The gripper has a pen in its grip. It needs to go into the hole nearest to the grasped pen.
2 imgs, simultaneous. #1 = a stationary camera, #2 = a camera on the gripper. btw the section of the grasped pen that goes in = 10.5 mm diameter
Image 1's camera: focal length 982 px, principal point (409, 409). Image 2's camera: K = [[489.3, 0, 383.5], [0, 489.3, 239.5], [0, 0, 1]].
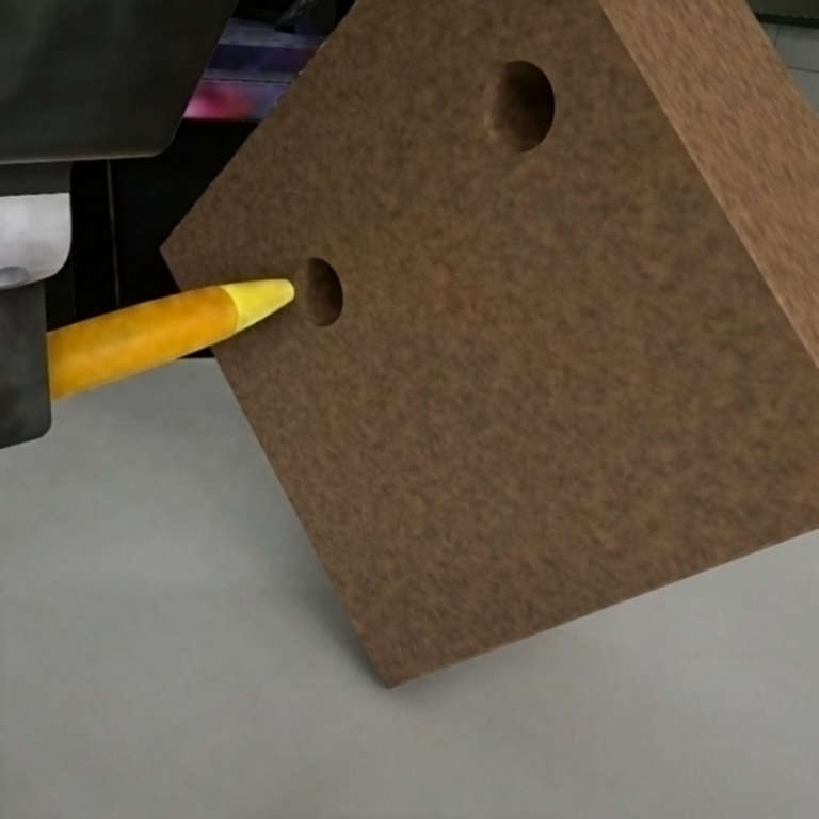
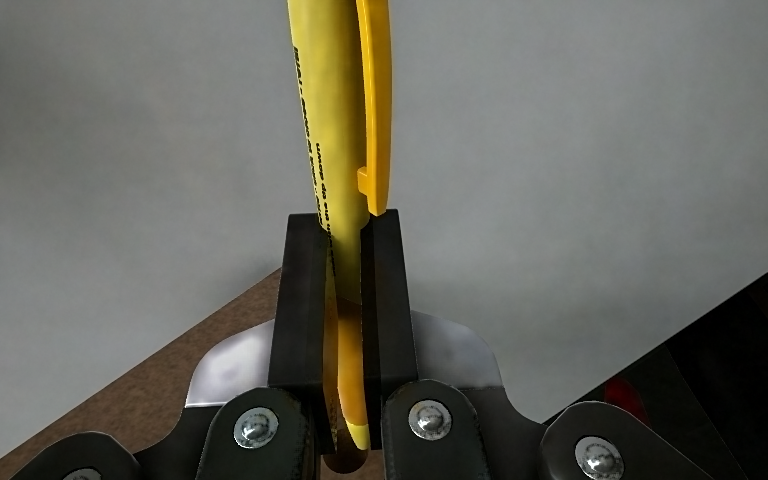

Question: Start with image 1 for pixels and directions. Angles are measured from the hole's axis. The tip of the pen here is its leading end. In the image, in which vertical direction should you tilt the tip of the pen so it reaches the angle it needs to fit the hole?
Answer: Down
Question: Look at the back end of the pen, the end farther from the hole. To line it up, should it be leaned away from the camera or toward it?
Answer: Toward it
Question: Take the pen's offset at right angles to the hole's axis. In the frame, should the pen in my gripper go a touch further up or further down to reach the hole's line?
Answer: down
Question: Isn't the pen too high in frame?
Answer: Yes
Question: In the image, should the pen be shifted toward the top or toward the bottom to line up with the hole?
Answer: Toward the bottom
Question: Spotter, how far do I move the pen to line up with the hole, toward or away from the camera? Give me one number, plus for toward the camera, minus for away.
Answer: +4.9 mm
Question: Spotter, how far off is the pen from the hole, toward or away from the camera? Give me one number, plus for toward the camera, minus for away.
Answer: -4.9 mm
